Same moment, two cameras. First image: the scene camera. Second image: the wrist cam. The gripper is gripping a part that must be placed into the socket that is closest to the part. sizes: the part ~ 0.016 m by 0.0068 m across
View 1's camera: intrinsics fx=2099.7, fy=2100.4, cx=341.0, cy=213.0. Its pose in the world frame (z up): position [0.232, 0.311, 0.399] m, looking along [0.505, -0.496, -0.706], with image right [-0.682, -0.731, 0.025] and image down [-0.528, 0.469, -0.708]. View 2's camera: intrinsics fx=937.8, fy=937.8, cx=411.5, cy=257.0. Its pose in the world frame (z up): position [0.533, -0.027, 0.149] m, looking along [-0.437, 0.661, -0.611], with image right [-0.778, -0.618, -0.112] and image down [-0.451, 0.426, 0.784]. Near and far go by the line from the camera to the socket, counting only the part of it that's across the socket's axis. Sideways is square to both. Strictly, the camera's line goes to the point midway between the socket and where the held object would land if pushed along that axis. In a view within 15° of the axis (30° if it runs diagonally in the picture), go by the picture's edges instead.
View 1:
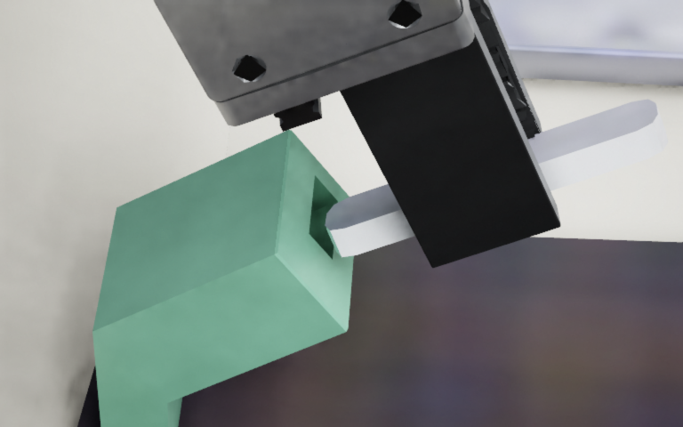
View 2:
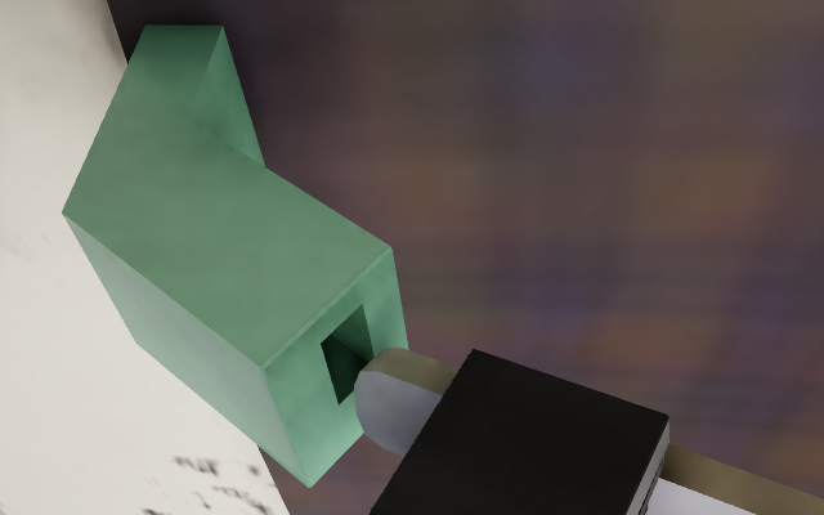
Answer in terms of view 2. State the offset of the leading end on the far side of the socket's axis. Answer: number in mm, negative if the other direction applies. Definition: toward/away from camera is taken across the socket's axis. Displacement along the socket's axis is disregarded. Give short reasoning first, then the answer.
View 2: leading end at (367, 388), socket at (350, 356)
View 1: leading end at (331, 232), socket at (323, 217)
Let g be the gap along the axis, d the offset away from view 2's camera, and s the offset downward in view 2
s ≈ 2.6 mm
In view 2 it looks 5.3 mm out along the axis: 0.89 g + 0.46 d = 5.3
In view 1 it looks 3.8 mm across the axis (down is positive): 0.85 d - 0.52 s = 3.8
Solving: g = 2.8 mm, d = 6.1 mm
Final answer: 6.1
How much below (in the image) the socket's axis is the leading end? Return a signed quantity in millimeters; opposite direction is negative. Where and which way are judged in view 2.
2.6
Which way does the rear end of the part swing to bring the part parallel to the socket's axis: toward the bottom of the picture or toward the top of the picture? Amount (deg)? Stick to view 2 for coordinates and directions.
Down, 13°
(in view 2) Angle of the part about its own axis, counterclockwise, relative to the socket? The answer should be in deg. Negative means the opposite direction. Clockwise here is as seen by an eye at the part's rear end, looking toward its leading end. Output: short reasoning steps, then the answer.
Across its leading end, its midline runs from (355, 400) to (378, 377)
Matched to the socket, that would run from (356, 404) to (377, 372)
So it's rolled about 17° clockwise
Final answer: -17
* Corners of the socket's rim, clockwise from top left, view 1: (314, 175), (337, 201), (332, 259), (309, 233)
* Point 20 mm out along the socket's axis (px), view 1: (400, 184)
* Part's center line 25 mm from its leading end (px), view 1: (439, 196)
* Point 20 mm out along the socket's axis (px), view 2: (446, 426)
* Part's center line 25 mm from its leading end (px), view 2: (504, 442)
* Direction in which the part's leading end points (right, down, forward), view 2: [-0.85, -0.26, 0.46]
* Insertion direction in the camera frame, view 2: [-0.75, -0.47, 0.46]
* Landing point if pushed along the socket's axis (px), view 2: (354, 379)
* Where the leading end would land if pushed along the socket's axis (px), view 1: (320, 237)
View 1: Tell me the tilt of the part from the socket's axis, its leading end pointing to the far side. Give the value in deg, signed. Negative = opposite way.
-13
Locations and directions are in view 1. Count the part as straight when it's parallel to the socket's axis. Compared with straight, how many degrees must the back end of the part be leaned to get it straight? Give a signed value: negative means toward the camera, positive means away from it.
-13°
